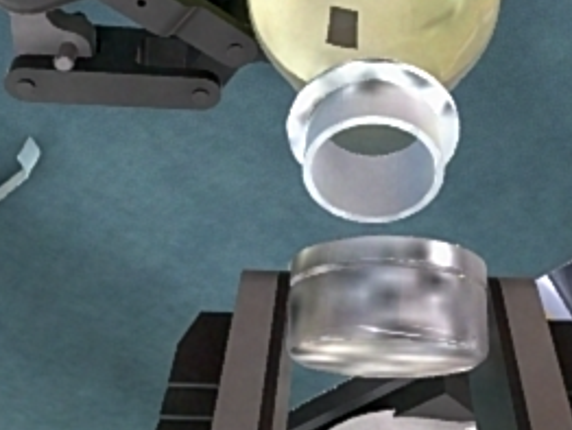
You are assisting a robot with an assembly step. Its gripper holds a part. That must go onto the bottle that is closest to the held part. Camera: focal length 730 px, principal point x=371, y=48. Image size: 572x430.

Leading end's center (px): x=387, y=268
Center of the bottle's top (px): x=373, y=173
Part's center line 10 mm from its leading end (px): x=387, y=341
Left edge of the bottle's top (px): x=301, y=174
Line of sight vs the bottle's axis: 43 deg
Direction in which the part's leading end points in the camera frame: [0.02, -0.83, 0.56]
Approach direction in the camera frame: [0.00, -0.55, 0.84]
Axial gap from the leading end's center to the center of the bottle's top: 24 mm
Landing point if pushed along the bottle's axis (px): x=384, y=156
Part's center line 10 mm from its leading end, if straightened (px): x=389, y=329
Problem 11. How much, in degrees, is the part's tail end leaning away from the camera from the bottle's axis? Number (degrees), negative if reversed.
23
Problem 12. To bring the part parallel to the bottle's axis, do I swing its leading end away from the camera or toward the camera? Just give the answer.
Away
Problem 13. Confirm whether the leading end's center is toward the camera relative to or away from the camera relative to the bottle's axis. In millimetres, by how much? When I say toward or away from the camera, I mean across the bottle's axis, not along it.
Toward, 4 mm
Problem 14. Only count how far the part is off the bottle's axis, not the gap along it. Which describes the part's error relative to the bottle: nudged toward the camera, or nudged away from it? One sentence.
It's nudged toward the camera.
